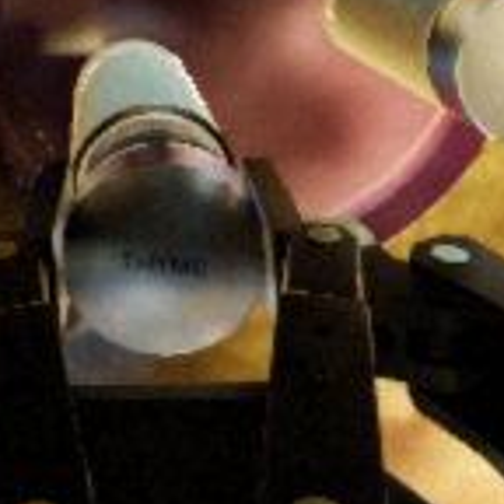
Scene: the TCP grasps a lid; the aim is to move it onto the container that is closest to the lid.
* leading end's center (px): (162, 233)
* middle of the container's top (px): (157, 203)
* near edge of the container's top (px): (141, 131)
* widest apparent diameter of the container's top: 156 px
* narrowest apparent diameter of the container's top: 141 px
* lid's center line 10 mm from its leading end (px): (163, 256)
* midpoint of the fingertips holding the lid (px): (159, 197)
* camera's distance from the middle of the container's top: 16.3 cm
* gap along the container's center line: 11.6 mm
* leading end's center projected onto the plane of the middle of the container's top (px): (156, 209)
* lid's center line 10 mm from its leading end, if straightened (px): (167, 257)

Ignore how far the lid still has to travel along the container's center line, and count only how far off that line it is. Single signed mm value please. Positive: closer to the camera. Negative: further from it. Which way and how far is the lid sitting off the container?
-1.5

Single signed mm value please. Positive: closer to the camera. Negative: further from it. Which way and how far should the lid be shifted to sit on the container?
1.5

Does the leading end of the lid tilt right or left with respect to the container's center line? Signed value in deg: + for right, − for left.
4.9

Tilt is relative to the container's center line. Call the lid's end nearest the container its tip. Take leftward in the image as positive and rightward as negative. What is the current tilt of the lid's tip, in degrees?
-4.9°
